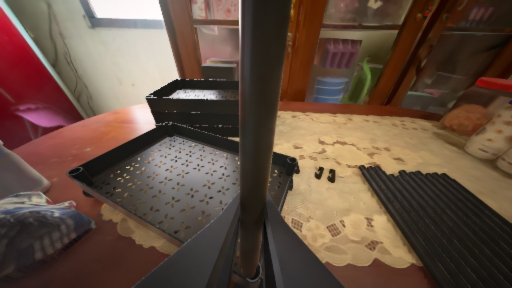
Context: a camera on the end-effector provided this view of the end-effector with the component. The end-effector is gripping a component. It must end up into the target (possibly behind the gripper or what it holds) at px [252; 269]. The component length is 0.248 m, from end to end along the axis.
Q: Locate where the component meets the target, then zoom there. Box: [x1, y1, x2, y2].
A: [200, 188, 300, 288]
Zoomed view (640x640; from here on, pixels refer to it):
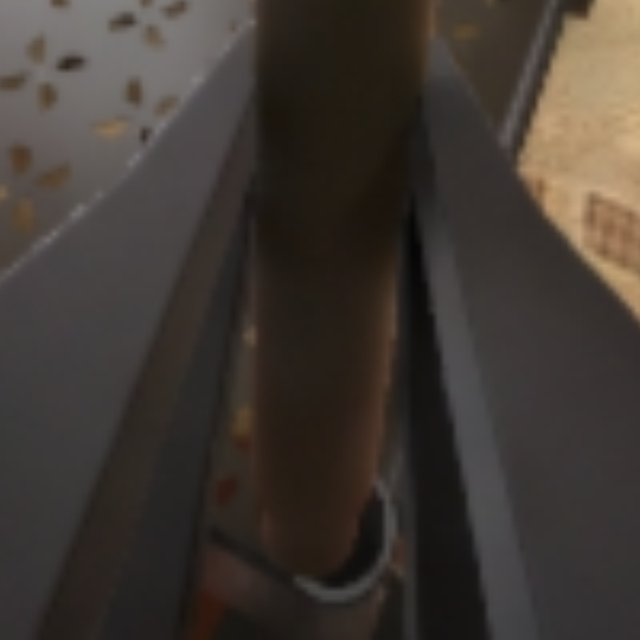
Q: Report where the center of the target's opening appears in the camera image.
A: (336, 523)
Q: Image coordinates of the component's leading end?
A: (310, 522)
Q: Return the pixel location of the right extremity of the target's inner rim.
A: (384, 524)
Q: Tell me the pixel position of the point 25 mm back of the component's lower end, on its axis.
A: (315, 433)
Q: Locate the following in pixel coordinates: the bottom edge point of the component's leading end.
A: (308, 582)
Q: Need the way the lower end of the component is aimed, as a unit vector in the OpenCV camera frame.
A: [-0.05, 0.87, 0.50]
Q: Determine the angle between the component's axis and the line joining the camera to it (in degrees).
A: 21.1°
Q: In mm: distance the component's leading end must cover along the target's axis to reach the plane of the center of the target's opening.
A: Hard to tell from this far: roughly 0 to 9 mm. A closer look would settle it.
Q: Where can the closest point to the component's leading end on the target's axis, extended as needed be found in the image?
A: (336, 516)
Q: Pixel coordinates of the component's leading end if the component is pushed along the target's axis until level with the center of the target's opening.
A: (309, 530)
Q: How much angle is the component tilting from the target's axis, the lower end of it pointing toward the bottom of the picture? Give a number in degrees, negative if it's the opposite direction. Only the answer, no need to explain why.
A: +5.9
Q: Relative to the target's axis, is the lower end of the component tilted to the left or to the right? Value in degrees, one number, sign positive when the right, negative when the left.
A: -1.2
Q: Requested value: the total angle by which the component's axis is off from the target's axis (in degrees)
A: 6.1°
